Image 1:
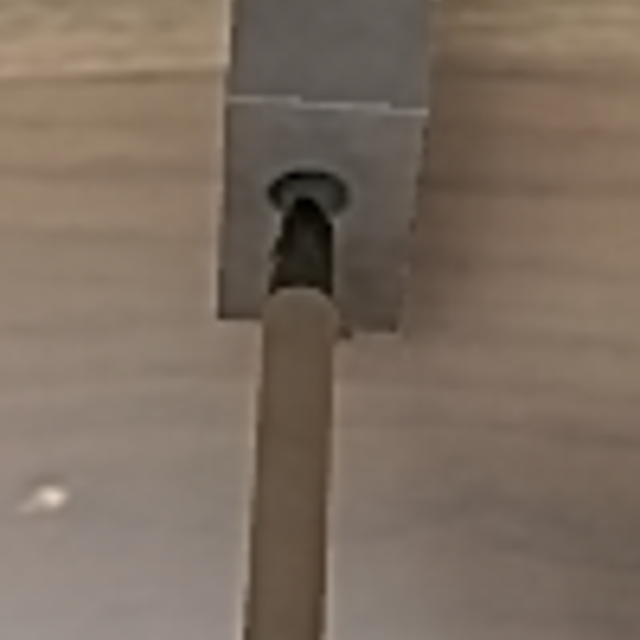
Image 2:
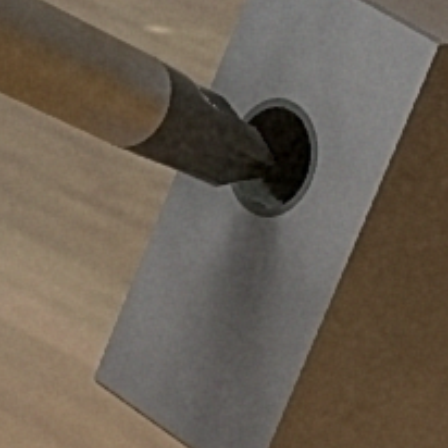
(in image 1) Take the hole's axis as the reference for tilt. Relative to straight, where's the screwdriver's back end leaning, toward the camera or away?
It's leaning toward the camera.

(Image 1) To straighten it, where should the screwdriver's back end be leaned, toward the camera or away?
It should be leaned away from the camera.
